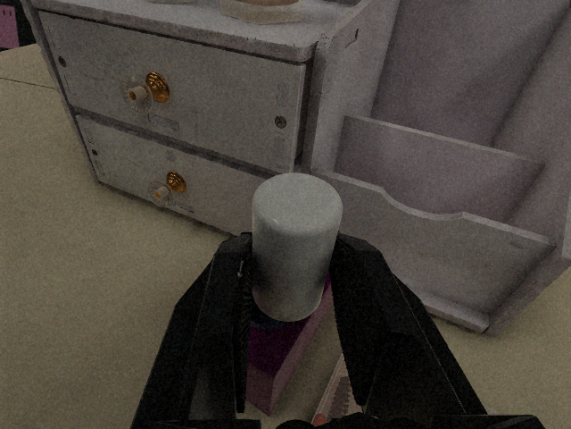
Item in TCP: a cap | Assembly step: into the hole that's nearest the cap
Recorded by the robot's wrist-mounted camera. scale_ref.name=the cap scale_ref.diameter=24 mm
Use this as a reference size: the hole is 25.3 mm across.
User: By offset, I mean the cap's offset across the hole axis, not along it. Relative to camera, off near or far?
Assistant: Near
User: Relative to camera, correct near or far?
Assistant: Far
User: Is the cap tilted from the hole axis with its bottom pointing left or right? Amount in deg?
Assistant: Right, 0.2°
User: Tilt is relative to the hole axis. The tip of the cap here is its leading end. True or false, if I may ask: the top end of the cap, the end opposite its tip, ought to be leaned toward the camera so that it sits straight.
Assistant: False
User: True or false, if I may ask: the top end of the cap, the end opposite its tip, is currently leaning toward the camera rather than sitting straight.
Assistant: True
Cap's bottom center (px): (287, 289)
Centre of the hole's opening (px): (268, 295)
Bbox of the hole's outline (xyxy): [236, 270, 299, 324]
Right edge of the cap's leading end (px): (321, 292)
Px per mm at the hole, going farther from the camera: 2.1
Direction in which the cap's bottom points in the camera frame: [-0.06, 0.71, 0.70]
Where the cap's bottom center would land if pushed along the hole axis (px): (284, 314)
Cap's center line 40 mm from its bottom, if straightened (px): (298, 199)
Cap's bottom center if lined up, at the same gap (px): (269, 269)
